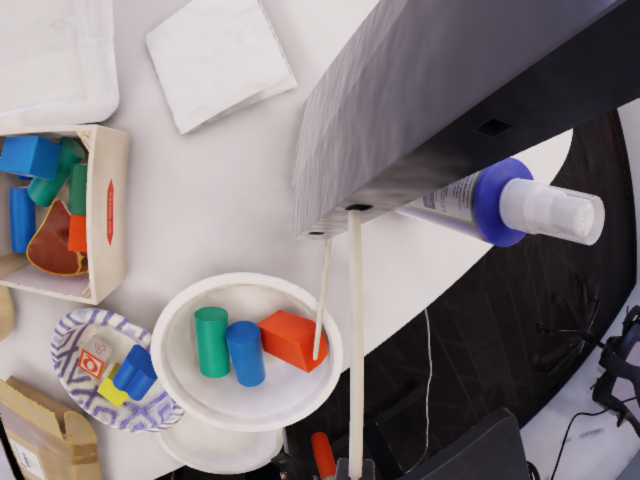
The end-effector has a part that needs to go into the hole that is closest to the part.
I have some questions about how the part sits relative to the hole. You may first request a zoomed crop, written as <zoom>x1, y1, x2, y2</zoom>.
<zoom>310, 180, 410, 280</zoom>
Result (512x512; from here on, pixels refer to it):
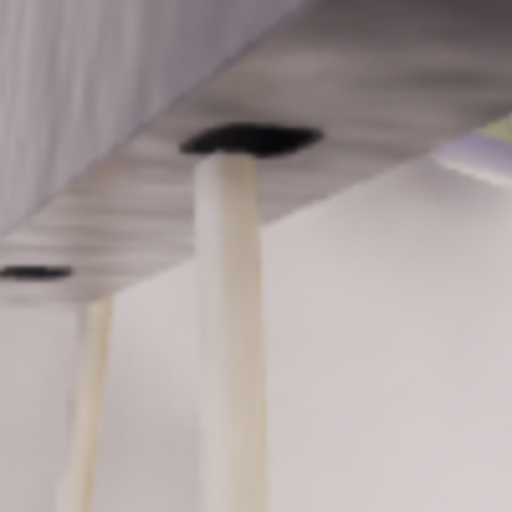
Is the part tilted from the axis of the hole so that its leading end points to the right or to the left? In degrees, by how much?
1 degree left
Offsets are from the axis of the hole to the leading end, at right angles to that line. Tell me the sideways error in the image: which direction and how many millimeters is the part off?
Left, 2.1 mm
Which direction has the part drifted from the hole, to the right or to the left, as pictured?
It has drifted to the left.
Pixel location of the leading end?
(224, 160)
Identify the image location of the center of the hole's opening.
(251, 141)
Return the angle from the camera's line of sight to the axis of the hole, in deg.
77
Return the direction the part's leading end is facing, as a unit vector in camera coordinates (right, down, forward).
[-0.01, -0.98, 0.18]
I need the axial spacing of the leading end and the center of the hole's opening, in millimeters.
1.8
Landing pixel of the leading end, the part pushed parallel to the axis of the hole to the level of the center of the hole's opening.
(223, 136)
